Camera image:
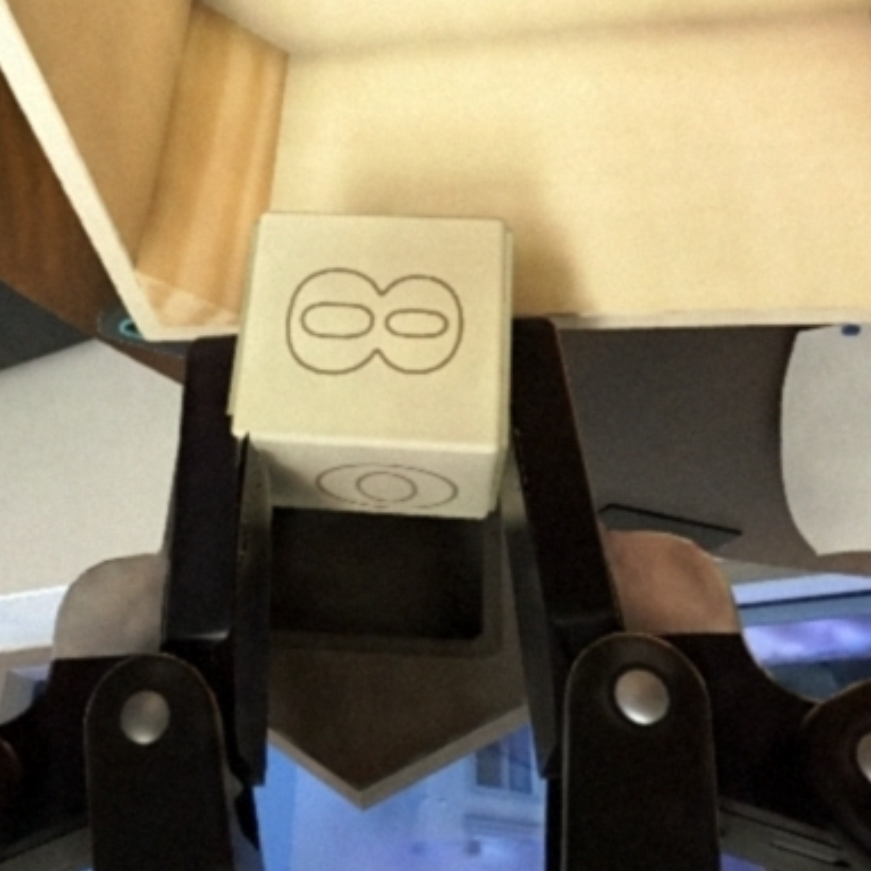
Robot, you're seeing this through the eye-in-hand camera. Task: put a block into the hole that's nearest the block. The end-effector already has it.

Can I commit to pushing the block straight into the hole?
No. Swing the block's back end 9 degrees further from the camera, pivoting on its leading end. Shift the block 3 mm to the left and 8 mm nearer to the camera. Then slide it straight in.
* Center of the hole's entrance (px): (370, 530)
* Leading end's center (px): (384, 411)
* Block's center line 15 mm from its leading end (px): (381, 370)
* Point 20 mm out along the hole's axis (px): (366, 473)
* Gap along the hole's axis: 23 mm
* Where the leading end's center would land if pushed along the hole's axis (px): (386, 483)
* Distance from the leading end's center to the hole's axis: 8 mm
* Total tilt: 9 degrees
